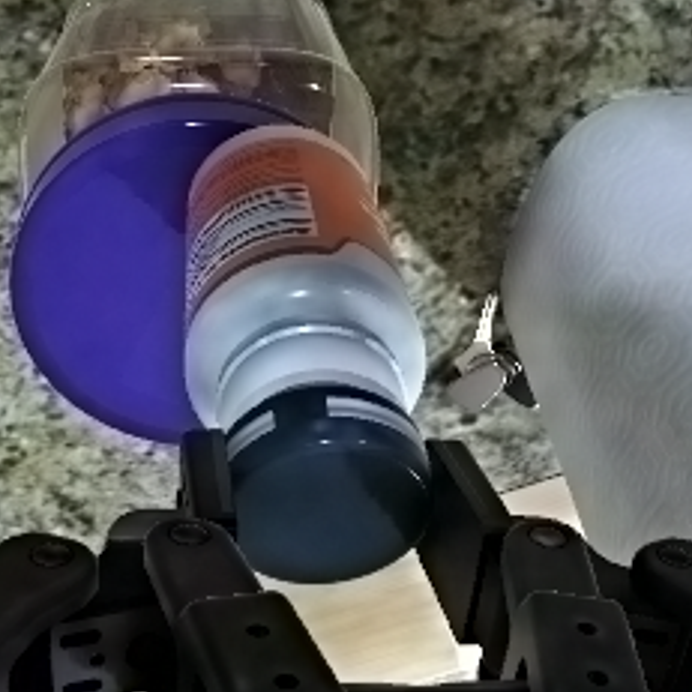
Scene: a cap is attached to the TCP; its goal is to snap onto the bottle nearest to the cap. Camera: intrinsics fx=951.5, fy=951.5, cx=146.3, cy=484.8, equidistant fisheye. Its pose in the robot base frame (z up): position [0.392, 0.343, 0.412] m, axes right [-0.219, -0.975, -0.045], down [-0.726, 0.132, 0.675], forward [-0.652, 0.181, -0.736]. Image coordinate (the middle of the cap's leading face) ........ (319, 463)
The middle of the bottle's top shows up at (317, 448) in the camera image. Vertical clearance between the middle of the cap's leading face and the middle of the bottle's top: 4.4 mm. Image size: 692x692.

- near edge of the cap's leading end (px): (308, 385)
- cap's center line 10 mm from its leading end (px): (325, 504)
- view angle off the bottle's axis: 41°
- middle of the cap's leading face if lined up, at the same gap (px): (319, 463)
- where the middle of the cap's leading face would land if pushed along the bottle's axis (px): (317, 448)

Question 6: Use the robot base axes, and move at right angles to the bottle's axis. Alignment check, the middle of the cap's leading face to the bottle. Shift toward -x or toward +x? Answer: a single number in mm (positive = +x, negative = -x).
0

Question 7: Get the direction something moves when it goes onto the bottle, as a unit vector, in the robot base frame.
[0.00, 0.00, -1.00]

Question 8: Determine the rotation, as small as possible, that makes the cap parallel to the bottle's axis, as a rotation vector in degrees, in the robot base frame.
[-1, 5, 0]

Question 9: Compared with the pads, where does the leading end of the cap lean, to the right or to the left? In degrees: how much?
0°

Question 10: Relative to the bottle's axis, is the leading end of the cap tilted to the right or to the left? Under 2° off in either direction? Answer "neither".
neither

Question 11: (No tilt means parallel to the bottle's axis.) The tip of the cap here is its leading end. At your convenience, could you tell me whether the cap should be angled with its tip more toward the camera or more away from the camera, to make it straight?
Away

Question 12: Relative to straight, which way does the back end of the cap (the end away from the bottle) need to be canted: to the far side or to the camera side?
Camera side

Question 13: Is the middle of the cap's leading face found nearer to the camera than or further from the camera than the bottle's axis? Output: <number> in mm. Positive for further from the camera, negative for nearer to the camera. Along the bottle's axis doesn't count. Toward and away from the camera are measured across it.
0
